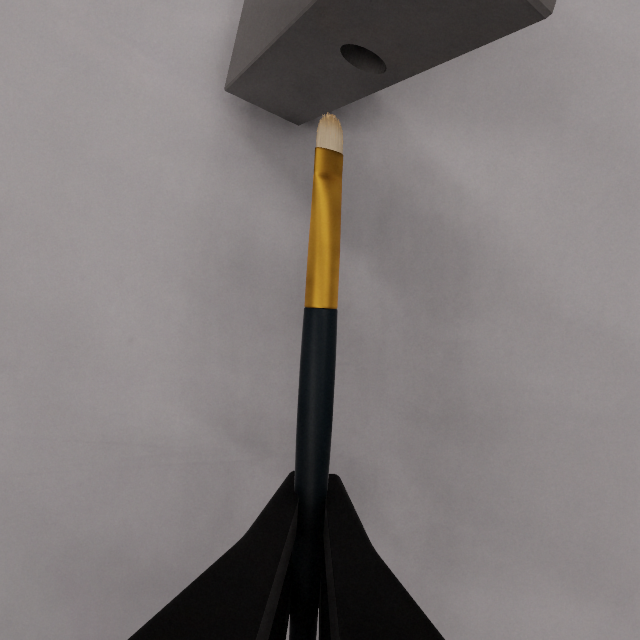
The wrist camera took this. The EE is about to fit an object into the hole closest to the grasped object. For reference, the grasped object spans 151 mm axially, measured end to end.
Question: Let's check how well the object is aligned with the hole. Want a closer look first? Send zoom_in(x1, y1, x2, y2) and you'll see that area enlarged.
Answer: zoom_in(190, 0, 460, 270)
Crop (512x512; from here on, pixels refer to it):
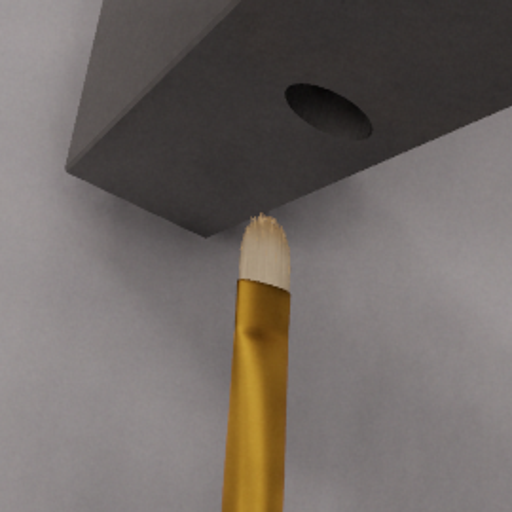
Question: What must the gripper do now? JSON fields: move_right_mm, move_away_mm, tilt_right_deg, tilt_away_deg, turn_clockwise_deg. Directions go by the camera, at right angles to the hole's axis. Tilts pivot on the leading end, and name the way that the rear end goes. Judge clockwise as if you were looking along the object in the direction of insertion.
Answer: {"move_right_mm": 3.7, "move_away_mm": 1.7, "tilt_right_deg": -12, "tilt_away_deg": 5, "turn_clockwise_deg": 0}
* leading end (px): [269, 214]
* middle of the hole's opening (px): [329, 113]
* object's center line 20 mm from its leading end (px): [259, 390]
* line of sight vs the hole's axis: 64°
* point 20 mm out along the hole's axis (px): [282, 288]
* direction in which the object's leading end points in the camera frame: [0.05, -1.00, -0.05]
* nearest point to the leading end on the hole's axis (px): [298, 228]
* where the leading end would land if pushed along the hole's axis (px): [300, 95]
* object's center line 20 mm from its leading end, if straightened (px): [224, 387]
